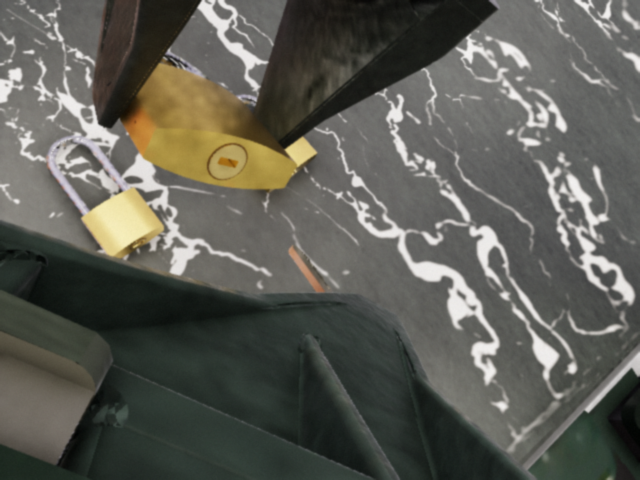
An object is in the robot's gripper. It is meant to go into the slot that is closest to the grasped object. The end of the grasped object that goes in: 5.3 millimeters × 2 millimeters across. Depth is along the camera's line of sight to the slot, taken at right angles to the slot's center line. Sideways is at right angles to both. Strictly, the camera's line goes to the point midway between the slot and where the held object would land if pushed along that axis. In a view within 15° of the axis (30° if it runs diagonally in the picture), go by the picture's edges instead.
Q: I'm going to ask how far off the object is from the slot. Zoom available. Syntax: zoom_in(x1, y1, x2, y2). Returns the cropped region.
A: zoom_in(200, 140, 380, 320)
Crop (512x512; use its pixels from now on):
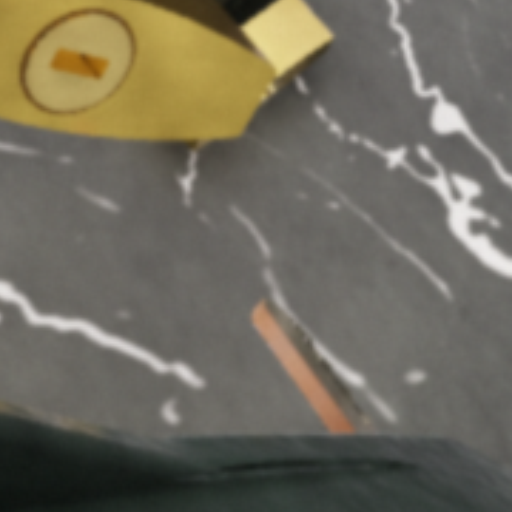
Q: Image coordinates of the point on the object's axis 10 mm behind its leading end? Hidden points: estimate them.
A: (318, 382)
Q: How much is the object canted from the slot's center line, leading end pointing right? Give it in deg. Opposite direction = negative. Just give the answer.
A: +1
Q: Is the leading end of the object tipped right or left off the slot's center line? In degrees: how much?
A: right, 1°
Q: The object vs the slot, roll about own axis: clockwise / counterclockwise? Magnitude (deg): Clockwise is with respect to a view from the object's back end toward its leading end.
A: clockwise, 11°
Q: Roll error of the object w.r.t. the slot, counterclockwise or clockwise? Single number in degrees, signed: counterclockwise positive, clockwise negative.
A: -11
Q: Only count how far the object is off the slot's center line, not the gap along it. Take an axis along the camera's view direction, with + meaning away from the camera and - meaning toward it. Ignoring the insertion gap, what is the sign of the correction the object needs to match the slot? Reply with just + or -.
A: -
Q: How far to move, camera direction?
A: 4.5 mm toward the camera.
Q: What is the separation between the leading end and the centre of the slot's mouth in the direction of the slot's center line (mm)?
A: 32.6 mm
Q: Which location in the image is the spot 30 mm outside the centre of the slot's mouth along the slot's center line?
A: (229, 261)
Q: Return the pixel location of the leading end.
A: (262, 306)
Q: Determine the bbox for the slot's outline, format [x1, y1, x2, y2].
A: [47, 47, 111, 79]
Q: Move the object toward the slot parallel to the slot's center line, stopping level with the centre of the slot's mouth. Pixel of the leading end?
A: (99, 91)
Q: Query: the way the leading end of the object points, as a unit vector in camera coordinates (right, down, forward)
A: [-0.49, -0.62, 0.61]
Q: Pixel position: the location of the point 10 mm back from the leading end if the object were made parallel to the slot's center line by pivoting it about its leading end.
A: (321, 384)
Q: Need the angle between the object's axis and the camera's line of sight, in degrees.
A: 51°
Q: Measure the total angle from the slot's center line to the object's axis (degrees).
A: 3°
